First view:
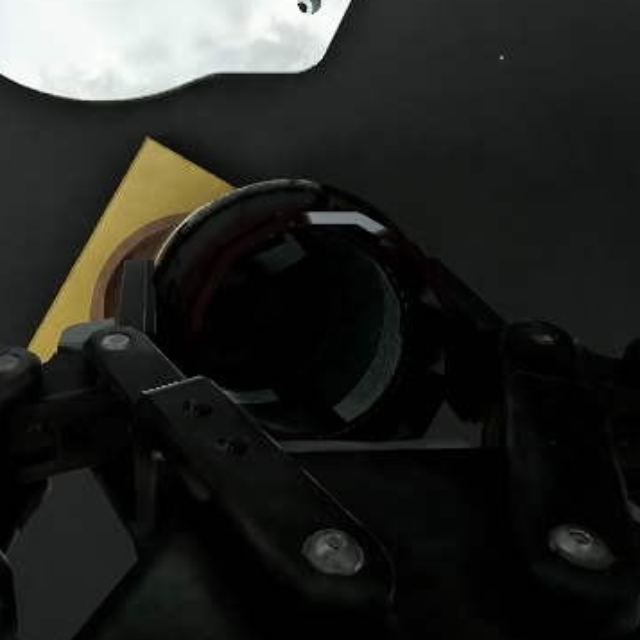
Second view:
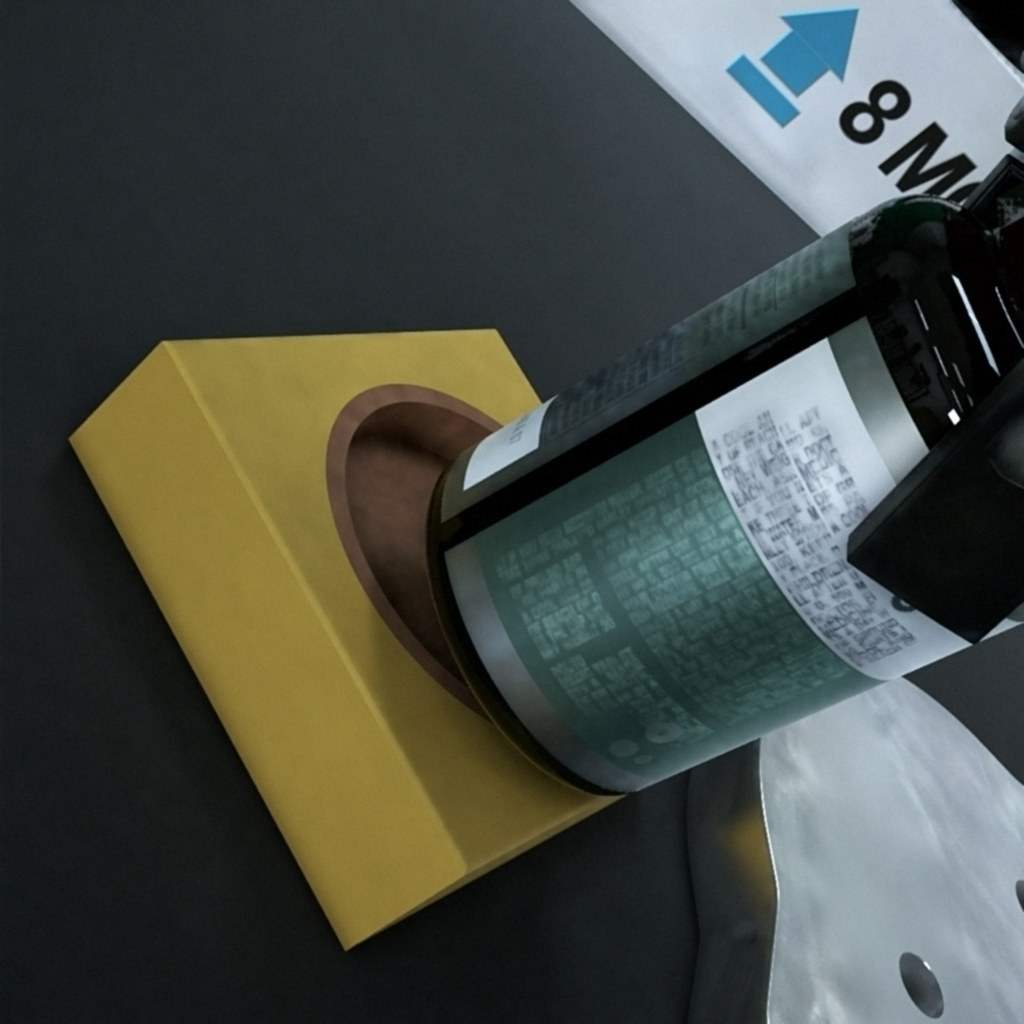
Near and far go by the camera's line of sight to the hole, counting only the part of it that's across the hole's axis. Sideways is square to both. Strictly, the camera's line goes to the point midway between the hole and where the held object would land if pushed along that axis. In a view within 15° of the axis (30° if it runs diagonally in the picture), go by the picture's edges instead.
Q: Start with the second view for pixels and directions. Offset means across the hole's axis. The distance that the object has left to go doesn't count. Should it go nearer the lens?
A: No
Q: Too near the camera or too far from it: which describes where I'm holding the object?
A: Too near the camera.
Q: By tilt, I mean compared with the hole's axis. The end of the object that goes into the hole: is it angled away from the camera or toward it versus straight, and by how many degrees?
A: Toward the camera, 3°
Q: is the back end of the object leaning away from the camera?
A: yes
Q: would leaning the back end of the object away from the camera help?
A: no
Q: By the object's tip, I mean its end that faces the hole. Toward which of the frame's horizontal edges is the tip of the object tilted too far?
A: Toward the top edge
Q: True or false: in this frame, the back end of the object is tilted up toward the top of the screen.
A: False
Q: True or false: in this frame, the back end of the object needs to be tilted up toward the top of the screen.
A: True
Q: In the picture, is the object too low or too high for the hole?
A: It's too low in the picture.
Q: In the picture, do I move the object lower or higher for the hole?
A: Move it higher in the picture.
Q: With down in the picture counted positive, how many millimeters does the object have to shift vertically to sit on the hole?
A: -14.0 mm
